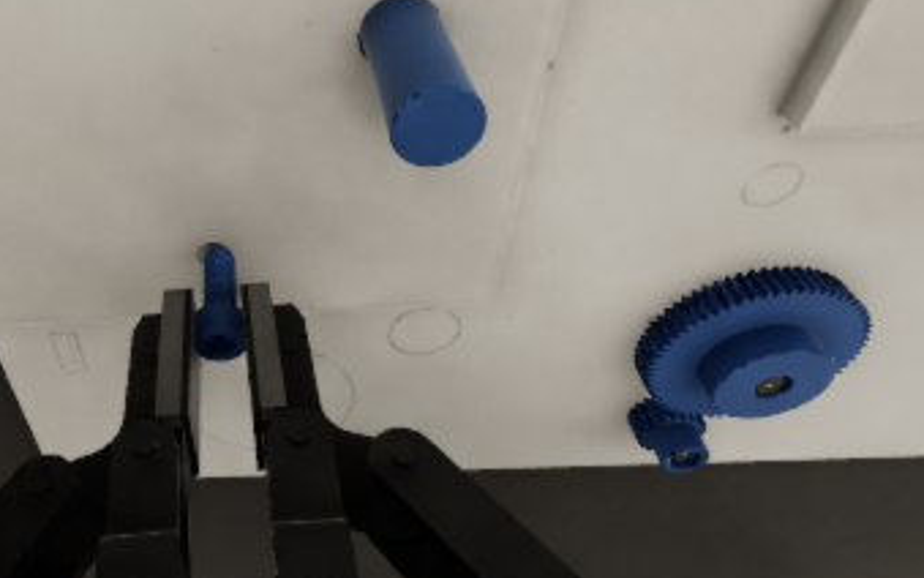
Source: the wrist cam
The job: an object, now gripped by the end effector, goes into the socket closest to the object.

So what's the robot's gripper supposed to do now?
Tilt the object's tail end 2° toward the camera, pivoting on its leading end. Shift the object 2 mm left and 2 mm away from the camera. Then push it straight in.

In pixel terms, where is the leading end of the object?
[219, 258]

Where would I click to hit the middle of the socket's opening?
[213, 255]

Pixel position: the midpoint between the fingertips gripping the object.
[220, 334]

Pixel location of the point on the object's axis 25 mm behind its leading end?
[219, 334]

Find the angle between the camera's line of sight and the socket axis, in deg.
43°

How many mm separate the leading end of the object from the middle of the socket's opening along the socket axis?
3 mm

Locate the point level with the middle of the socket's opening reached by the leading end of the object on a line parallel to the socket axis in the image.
[220, 250]

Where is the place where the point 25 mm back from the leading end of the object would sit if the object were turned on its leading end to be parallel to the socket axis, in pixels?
[217, 332]
